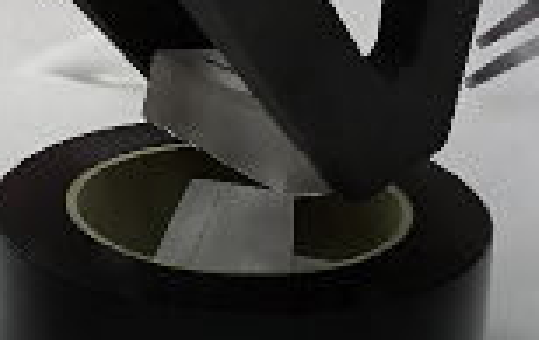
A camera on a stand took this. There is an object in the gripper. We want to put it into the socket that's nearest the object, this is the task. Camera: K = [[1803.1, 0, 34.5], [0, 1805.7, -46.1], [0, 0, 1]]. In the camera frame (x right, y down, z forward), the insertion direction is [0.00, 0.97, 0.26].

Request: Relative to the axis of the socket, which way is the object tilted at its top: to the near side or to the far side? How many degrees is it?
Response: 6° to the far side
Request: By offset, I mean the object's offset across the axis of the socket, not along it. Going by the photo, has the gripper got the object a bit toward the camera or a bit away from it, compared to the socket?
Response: A bit away from the camera, 3 mm.
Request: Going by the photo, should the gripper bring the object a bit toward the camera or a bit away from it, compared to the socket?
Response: A bit toward the camera, 3 mm.
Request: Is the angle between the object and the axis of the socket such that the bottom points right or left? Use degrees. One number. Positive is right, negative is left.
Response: -10
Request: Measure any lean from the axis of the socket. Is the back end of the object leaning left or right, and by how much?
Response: Right, 10°
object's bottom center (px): (271, 153)
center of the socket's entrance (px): (238, 201)
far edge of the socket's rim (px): (241, 144)
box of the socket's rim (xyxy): [77, 143, 402, 270]
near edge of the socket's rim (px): (234, 270)
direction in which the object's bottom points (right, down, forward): [-0.19, 0.97, 0.17]
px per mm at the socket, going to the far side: 3.4
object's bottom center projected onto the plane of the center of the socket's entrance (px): (270, 194)
